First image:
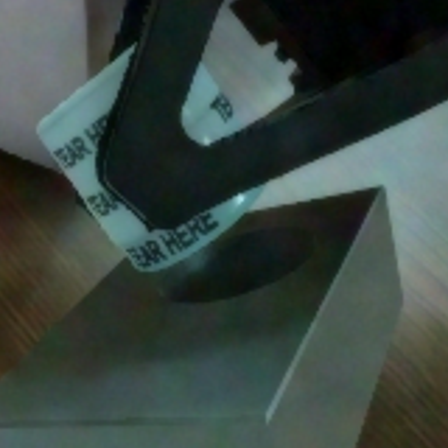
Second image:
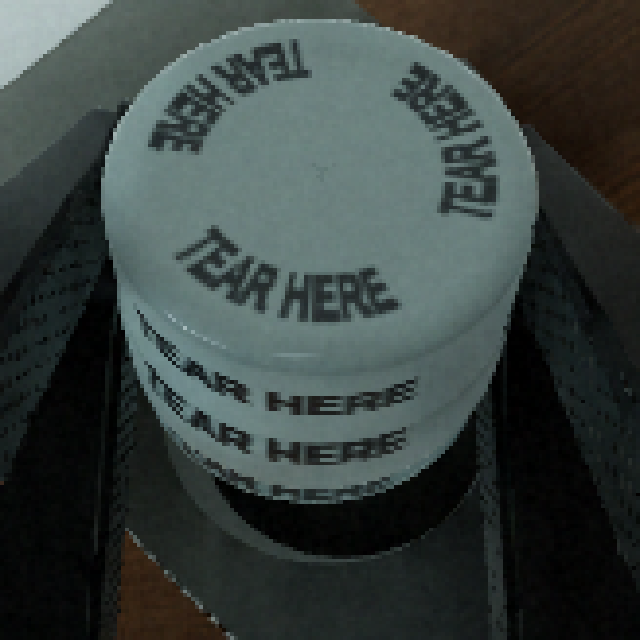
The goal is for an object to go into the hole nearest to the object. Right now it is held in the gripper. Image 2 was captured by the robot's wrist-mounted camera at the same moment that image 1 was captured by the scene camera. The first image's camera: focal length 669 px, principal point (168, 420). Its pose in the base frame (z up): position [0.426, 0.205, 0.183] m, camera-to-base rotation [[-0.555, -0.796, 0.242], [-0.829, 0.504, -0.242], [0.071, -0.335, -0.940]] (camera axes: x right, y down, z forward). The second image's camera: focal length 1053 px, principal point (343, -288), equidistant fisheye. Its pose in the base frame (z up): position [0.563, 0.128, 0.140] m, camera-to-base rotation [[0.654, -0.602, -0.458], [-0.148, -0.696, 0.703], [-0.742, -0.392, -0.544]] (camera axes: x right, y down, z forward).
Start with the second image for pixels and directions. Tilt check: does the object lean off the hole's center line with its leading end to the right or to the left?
left

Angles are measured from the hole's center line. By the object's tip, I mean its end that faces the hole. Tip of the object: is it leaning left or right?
Left.

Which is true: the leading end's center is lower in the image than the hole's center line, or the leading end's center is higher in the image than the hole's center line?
higher

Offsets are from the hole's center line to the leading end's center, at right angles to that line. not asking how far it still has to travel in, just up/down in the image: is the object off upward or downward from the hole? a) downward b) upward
b

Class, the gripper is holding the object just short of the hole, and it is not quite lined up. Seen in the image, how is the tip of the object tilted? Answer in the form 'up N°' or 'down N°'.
down 14.9°
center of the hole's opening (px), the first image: (235, 263)
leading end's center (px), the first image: (202, 223)
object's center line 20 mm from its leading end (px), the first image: (142, 134)
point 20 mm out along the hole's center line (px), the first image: (207, 167)
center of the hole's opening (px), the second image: (327, 407)
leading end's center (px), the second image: (313, 352)
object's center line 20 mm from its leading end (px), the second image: (317, 253)
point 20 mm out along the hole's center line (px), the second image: (304, 383)
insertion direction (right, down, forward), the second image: [0.08, 0.69, 0.72]
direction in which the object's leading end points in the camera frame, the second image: [-0.04, 0.86, 0.51]
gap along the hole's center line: 10.6 mm
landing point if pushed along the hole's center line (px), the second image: (324, 367)
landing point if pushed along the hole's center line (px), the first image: (217, 272)
